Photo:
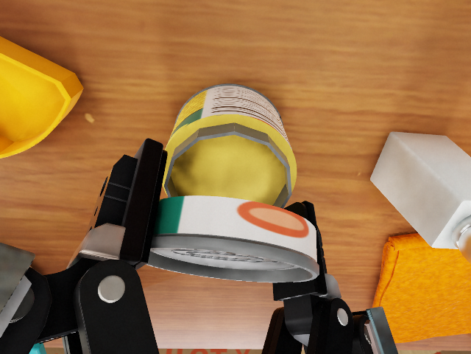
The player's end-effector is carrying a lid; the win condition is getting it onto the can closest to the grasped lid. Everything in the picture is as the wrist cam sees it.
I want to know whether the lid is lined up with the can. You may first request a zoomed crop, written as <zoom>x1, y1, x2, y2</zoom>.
<zoom>80, 70, 340, 330</zoom>
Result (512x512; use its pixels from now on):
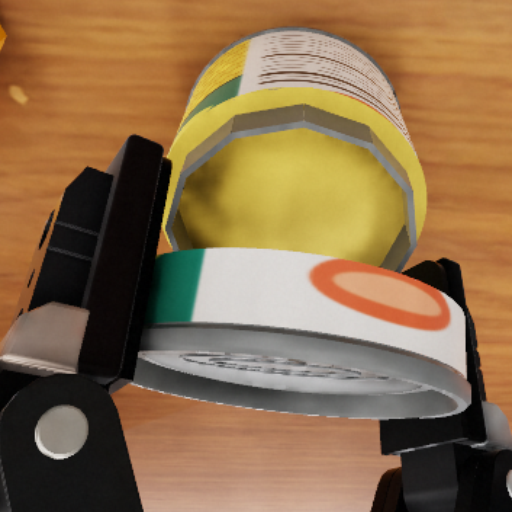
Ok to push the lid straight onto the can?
No. Swing the lid's back end 6 deg right and 30 deg toward the camera, pivoting on its leading end. Then push it straight on.
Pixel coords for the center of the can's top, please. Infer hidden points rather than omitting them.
(292, 236)
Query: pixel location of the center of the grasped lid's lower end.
(290, 313)
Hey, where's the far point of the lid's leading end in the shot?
(297, 350)
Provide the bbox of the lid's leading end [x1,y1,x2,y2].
[118, 248, 464, 352]
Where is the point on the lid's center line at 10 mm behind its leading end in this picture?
(283, 368)
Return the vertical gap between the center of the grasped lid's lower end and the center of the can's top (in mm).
23.5 mm
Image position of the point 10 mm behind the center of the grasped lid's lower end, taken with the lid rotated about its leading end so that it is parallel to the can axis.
(289, 355)
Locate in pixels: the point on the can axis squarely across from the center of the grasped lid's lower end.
(291, 312)
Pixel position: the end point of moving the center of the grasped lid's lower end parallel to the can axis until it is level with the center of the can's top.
(291, 238)
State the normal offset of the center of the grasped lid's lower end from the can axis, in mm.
0.5 mm
